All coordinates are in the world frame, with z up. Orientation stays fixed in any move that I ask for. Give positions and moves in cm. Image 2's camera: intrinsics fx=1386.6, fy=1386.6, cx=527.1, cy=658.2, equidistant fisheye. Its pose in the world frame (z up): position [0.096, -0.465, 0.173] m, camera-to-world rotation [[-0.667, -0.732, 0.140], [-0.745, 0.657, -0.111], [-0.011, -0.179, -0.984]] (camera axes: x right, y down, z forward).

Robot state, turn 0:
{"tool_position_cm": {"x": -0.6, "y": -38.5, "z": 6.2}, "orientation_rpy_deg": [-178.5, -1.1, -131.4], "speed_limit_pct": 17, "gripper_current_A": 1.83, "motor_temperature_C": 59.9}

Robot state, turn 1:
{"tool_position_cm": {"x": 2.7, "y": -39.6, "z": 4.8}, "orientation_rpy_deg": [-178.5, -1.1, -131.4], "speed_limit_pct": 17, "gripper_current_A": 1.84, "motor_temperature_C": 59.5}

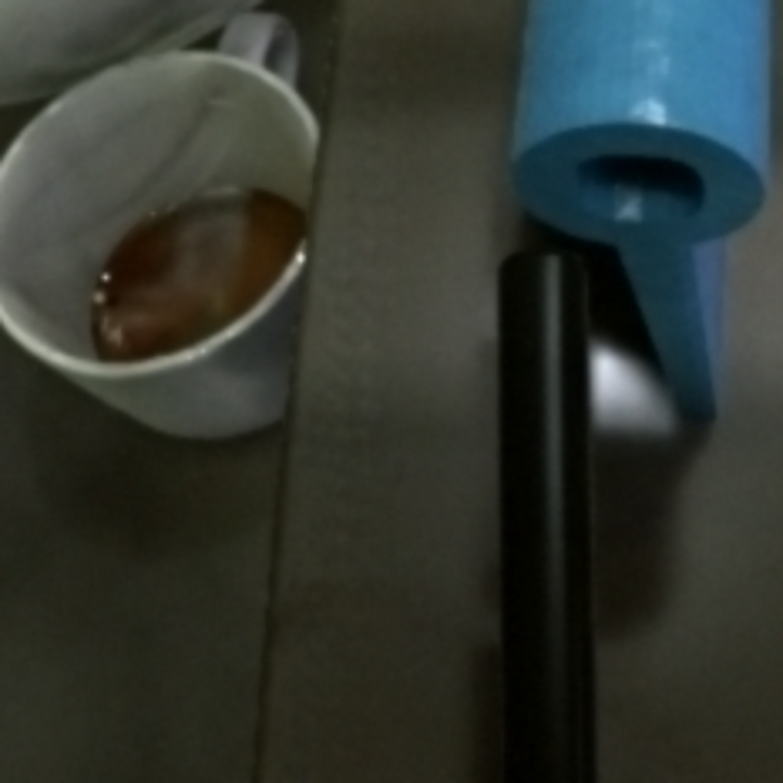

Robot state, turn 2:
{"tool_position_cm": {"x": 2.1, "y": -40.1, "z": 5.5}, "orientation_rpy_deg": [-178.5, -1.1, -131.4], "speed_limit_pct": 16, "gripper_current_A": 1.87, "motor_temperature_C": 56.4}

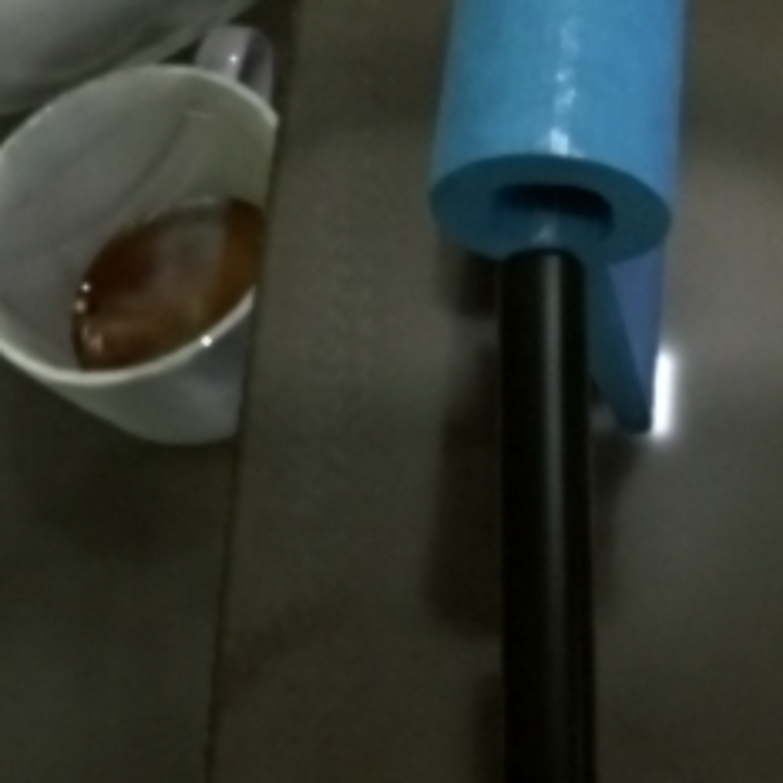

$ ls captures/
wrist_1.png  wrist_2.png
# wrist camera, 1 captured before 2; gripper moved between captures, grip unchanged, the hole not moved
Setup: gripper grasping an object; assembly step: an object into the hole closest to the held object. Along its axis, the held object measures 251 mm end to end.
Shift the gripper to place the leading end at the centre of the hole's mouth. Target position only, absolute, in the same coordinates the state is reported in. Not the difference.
{"x": 2.6, "y": -40.6, "z": 5.0}

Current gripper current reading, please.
1.87 A
